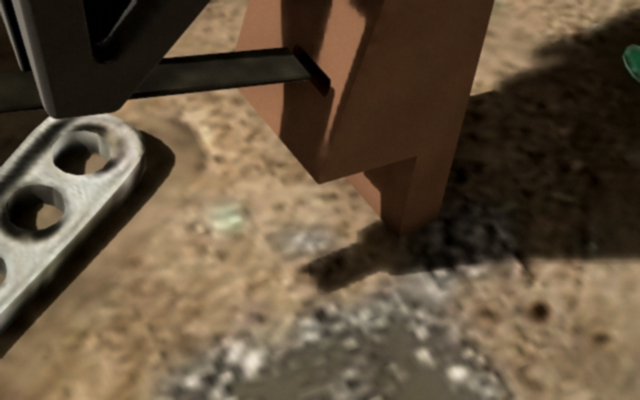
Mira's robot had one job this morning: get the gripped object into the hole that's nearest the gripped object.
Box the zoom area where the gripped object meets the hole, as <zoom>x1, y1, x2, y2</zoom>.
<zoom>120, 0, 460, 340</zoom>
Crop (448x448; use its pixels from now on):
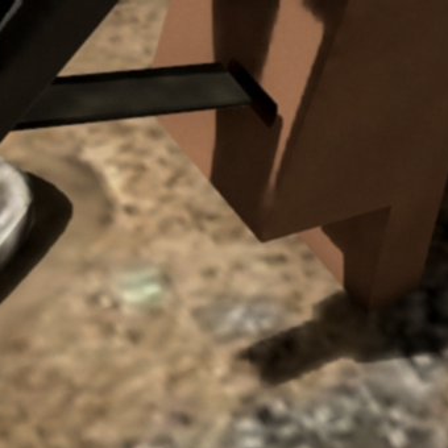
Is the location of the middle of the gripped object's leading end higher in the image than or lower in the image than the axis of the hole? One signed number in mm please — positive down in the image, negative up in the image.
-1.9
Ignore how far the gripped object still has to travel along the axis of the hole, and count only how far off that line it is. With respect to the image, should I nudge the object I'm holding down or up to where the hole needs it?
down
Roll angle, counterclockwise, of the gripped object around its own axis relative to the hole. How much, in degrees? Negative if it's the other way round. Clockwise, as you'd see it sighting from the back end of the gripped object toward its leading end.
2
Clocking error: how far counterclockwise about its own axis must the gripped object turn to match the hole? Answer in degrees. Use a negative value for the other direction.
-2
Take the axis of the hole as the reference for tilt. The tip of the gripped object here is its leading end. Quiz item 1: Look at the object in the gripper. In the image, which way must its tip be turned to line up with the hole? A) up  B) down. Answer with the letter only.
A
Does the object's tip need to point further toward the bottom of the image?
No
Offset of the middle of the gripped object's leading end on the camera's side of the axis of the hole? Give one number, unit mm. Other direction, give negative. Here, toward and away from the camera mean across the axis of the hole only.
5.5
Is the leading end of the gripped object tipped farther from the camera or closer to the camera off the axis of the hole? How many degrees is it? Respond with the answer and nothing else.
2 deg closer
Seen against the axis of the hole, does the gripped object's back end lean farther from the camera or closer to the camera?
Farther
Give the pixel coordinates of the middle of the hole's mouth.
(251, 92)
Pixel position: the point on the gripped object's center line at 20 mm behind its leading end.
(129, 94)
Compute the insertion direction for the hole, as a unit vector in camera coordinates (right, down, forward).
[0.78, -0.24, 0.57]
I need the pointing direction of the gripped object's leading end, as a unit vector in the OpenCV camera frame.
[0.82, -0.14, 0.56]
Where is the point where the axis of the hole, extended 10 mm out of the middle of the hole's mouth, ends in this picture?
(203, 102)
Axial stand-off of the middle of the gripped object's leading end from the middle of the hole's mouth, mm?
6.8 mm
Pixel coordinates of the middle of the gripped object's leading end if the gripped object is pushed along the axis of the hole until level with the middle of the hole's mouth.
(268, 76)
